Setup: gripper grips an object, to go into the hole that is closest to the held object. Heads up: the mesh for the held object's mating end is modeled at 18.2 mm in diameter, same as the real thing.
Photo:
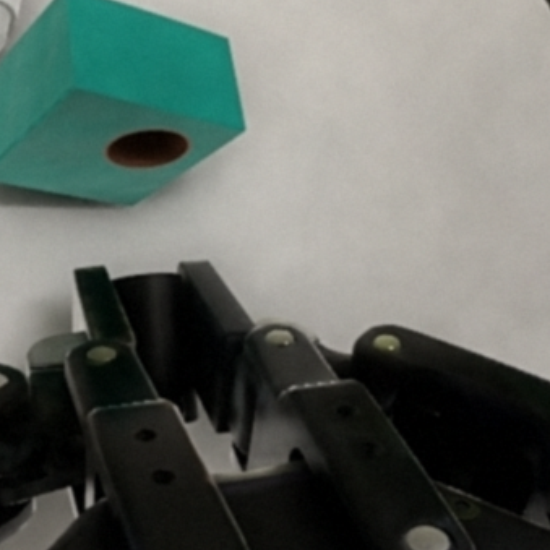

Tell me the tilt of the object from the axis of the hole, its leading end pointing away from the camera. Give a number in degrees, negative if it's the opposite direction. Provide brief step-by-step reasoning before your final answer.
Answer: Leading end at [145, 277]
20 mm back along its center line: [152, 369]
If it were straight, that would be at [152, 367]
The difference has a component of 3.3 px away from the camera
At about 0.89 px/mm, that's 3.3 / 0.89 = 3.7 mm
Its rear end leans asin(3.7 / 20) = 11° that way, so its leading end points toward the camera
Final answer: -11
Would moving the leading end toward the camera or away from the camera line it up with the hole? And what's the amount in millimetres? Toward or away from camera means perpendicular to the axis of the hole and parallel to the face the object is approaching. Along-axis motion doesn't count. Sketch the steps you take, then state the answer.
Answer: Leading end at [145, 277], hole at [147, 149]
Gap along the axis ≈ 28.7 mm
Pushed straight in, it lands at [133, 159]
Its miss has a component of 8.6 px away from the camera
Scale that way ≈ 1.93 px/mm
Offset = 8.6 / 1.93 = 4.5 mm
Final answer: Toward, 4.5 mm
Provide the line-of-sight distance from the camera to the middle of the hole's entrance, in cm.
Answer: 18.1 cm
